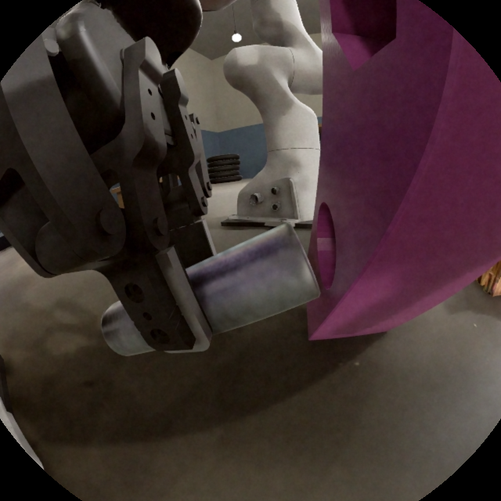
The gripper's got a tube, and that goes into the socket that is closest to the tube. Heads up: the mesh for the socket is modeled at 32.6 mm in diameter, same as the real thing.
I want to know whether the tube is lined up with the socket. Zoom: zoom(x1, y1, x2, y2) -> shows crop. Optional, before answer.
zoom(160, 160, 380, 380)
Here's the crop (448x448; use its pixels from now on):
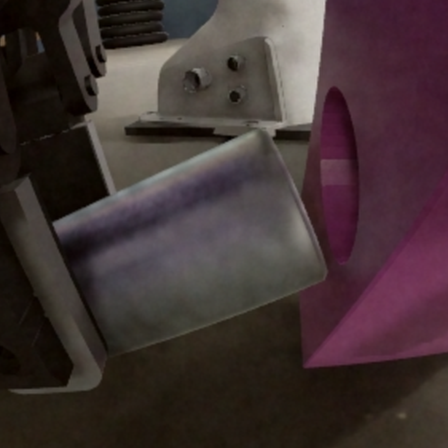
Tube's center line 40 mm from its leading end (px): [108, 279]
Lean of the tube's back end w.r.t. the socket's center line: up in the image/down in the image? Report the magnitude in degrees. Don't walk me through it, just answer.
Down, 21°
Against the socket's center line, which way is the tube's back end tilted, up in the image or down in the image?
Down
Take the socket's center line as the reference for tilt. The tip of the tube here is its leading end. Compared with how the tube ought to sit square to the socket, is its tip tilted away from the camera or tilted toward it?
Toward it
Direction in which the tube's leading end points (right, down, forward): [0.90, -0.40, -0.18]
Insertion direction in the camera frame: [0.99, -0.05, -0.15]
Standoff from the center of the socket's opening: 8 mm
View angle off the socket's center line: 78°
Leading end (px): [297, 201]
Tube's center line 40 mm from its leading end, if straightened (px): [87, 209]
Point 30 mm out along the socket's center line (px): [175, 183]
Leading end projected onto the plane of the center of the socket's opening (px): [337, 199]
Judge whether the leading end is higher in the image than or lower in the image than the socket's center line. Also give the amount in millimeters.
Lower, 4 mm
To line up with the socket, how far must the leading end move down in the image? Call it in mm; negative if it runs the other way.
-4
